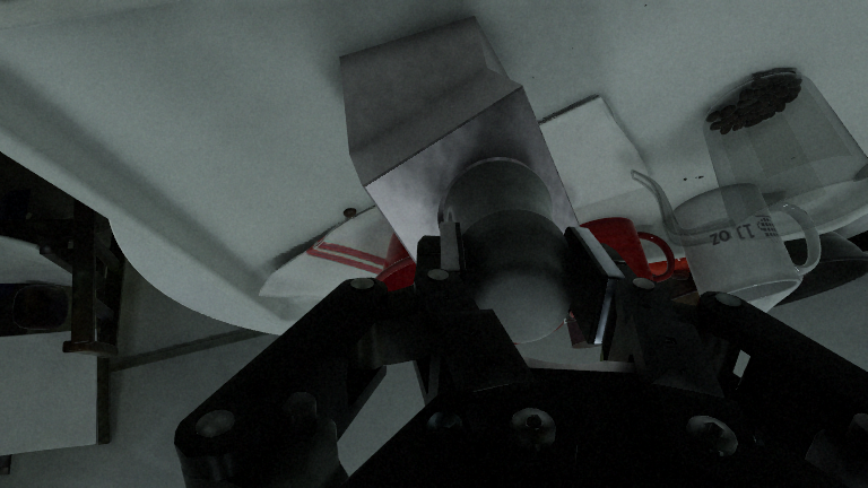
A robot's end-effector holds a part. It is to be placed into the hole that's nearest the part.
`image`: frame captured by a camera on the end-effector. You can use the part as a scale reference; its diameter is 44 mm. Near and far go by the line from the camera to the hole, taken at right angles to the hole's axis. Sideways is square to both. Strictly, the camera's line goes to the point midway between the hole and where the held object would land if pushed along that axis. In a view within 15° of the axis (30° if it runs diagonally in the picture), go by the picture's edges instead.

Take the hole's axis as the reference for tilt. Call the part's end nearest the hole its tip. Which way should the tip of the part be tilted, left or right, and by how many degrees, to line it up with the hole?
Left, 11 degrees

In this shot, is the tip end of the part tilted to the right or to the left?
It's tilted to the right.

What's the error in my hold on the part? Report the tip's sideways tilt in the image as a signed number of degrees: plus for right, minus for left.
11°

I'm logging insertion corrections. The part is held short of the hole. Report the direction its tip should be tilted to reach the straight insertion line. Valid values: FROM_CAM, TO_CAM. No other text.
TO_CAM

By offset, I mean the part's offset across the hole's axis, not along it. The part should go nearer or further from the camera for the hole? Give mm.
Further, 3.9 mm.

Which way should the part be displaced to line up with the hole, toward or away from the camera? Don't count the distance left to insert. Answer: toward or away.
away
